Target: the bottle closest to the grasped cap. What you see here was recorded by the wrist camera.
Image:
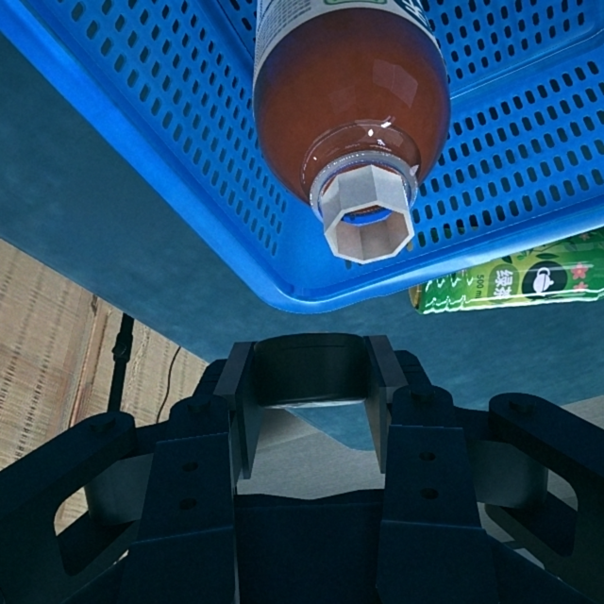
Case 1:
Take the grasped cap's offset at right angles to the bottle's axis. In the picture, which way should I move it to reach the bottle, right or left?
right
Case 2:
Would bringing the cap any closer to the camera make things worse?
No
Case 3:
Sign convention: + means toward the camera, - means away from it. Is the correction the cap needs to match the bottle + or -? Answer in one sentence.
The correction is +.
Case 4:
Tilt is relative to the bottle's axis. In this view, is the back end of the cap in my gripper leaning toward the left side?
Yes
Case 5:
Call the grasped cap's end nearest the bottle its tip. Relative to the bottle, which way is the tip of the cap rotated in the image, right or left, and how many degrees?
Right, 1.6 degrees
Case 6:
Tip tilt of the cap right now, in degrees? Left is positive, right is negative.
-1.6°
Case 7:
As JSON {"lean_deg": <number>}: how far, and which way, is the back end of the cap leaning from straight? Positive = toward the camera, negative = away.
{"lean_deg": -22.3}
